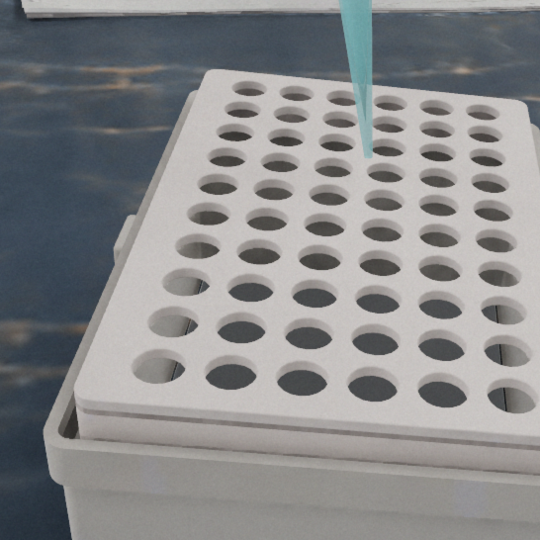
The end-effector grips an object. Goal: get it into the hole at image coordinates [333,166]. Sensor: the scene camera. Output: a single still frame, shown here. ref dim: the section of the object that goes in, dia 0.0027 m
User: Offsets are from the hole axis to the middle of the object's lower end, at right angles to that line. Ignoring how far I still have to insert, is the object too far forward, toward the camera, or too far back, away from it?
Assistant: It's too far forward.

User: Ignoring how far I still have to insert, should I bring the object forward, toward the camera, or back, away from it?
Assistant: I should bring it back.

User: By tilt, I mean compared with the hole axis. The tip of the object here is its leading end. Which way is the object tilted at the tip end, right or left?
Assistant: Right

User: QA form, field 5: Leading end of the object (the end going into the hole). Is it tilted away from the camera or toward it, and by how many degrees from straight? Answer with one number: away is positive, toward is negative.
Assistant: -9°

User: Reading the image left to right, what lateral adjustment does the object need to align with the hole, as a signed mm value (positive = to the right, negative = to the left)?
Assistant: -6.8 mm

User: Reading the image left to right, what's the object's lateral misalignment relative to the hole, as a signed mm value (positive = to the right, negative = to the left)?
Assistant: +6.8 mm
